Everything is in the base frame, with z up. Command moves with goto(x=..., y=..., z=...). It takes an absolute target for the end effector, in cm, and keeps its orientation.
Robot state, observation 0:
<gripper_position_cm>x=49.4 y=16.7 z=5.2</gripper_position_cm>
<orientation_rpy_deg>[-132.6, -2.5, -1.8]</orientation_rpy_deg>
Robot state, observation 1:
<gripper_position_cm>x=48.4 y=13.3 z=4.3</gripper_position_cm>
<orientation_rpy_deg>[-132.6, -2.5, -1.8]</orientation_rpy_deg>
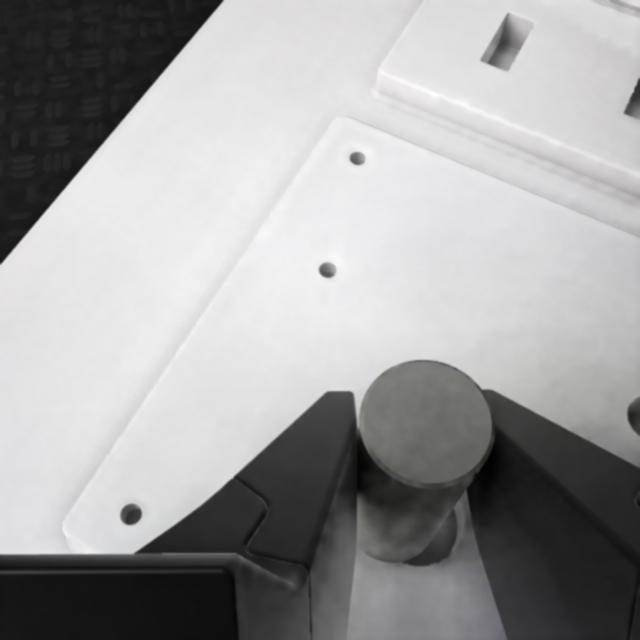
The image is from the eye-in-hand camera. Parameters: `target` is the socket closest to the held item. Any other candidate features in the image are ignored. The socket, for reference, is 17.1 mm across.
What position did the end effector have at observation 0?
x=49.4 y=16.7 z=5.2

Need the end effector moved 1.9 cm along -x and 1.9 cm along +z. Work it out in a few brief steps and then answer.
Now at x=48.4 y=13.3 z=4.3
Move by x=-1.9 y=0.0 z=1.9
x: 48.4 - 1.9 = 46.5
y: 13.3 + 0.0 = 13.3
z: 4.3 + 1.9 = 6.2
Answer: goto(x=46.5, y=13.3, z=6.2)
